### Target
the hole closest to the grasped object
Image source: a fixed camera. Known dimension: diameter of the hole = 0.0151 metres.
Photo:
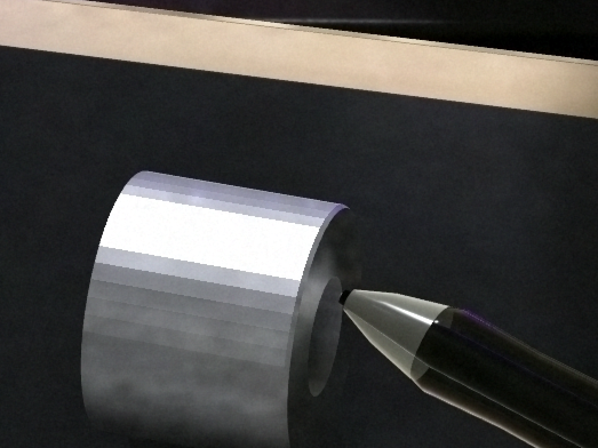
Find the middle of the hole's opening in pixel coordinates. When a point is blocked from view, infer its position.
(325, 336)
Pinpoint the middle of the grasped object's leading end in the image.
(339, 295)
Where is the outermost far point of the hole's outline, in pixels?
(339, 338)
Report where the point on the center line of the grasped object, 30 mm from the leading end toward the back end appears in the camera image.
(546, 404)
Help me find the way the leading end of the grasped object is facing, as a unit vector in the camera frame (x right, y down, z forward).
[-0.86, -0.44, 0.26]
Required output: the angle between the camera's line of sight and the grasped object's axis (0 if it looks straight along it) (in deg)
74°
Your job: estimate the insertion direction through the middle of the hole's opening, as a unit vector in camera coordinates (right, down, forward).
[-0.96, -0.17, 0.21]
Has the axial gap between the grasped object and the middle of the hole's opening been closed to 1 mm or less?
Yes
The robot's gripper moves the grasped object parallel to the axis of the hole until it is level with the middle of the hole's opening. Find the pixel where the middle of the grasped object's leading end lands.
(337, 295)
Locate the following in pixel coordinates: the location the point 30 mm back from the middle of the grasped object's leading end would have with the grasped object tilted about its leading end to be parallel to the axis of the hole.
(572, 336)
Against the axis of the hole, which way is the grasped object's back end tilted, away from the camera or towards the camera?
Towards
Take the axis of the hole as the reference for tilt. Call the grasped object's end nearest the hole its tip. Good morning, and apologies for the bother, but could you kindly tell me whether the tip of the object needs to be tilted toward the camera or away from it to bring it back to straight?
Toward
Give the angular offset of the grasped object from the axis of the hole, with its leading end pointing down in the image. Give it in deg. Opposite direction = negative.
-17
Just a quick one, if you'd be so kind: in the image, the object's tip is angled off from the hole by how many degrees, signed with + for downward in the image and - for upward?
-17°
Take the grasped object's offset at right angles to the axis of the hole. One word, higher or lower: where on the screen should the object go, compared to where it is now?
lower
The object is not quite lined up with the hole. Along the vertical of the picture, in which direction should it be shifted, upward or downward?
Downward
